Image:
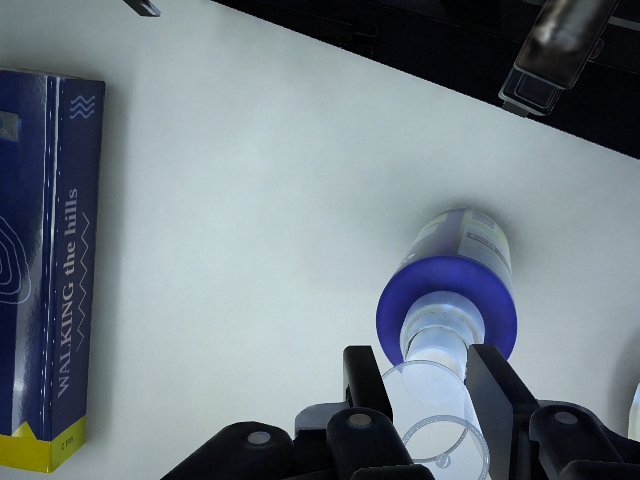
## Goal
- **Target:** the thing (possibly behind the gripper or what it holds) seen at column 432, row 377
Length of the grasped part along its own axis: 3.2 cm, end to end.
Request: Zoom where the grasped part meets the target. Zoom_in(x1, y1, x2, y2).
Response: zoom_in(300, 240, 540, 480)
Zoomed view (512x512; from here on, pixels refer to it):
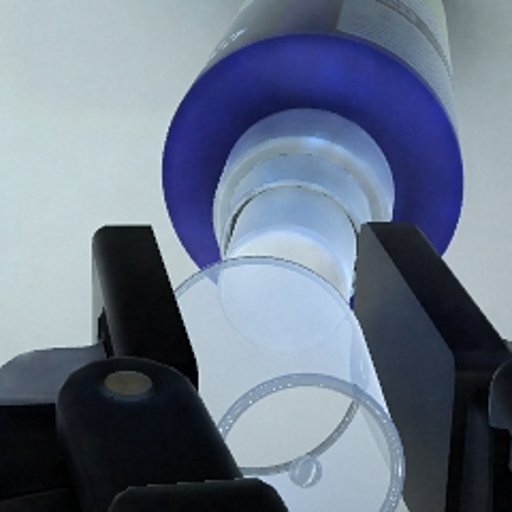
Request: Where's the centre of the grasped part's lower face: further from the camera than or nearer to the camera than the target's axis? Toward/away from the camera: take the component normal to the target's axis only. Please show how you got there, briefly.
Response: Leading end at (254, 365), target at (282, 294)
Gap along the axis ≈ 28.3 mm
Pushed straight on, it lands at (276, 277)
Its miss has a component of 14.2 px nearer to the camera
Scale that way ≈ 7.02 px/mm
Offset = 14.2 / 7.02 = 2.0 mm
=> nearer
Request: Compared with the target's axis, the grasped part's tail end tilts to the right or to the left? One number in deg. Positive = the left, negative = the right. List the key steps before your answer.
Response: Leading end at (254, 365)
30 mm back along its center line: (302, 466)
If it were straight, that would be at (221, 494)
The difference has a component of 72.5 px to the right
At about 10.78 px/mm, that's 72.5 / 10.78 = 6.7 mm
Its tail end leans asin(6.7 / 30) = 13° that way, so its leading end points to the left
=> -13
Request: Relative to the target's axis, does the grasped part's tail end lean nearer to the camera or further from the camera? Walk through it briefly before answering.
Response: Leading end at (254, 365)
30 mm back along its center line: (302, 466)
If it were straight, that would be at (221, 494)
The difference has a component of 45.0 px nearer to the camera
At about 9.57 px/mm, that's 45.0 / 9.57 = 4.7 mm
Its tail end leans asin(4.7 / 30) = 9° that way, so its leading end points further from the camera
=> nearer
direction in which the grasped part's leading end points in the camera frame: [-0.01, -0.07, 1.00]
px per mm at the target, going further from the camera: 7.0
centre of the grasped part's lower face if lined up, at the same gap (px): (261, 384)
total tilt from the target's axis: 16 degrees
